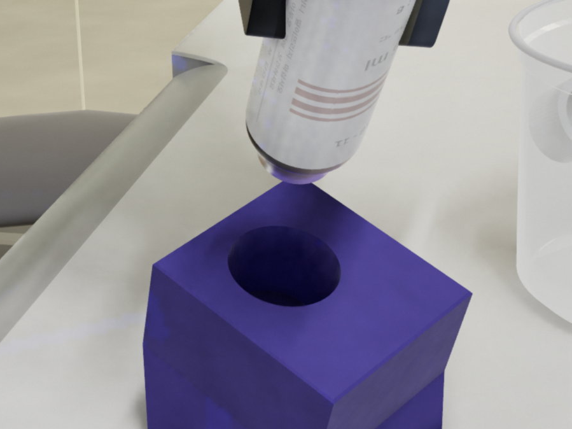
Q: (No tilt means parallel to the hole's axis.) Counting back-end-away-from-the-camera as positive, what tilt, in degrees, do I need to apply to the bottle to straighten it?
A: 14 degrees
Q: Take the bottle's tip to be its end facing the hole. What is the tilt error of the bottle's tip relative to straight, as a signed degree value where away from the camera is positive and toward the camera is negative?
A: +14°
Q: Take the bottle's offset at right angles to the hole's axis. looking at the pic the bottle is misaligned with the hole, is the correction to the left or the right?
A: to the right
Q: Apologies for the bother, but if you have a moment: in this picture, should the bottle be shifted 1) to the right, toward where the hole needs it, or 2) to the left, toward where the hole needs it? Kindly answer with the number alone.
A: 1
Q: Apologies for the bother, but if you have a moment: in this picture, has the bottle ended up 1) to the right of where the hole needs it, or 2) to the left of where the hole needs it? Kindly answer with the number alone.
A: 2
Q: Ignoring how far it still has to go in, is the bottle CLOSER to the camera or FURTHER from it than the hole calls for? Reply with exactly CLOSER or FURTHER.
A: FURTHER
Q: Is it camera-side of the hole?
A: No.
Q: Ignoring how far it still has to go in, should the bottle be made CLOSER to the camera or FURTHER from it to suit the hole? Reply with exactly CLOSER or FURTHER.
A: CLOSER
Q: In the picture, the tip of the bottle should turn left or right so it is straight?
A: right
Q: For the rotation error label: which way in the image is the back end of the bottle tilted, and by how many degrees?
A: Right, 3°
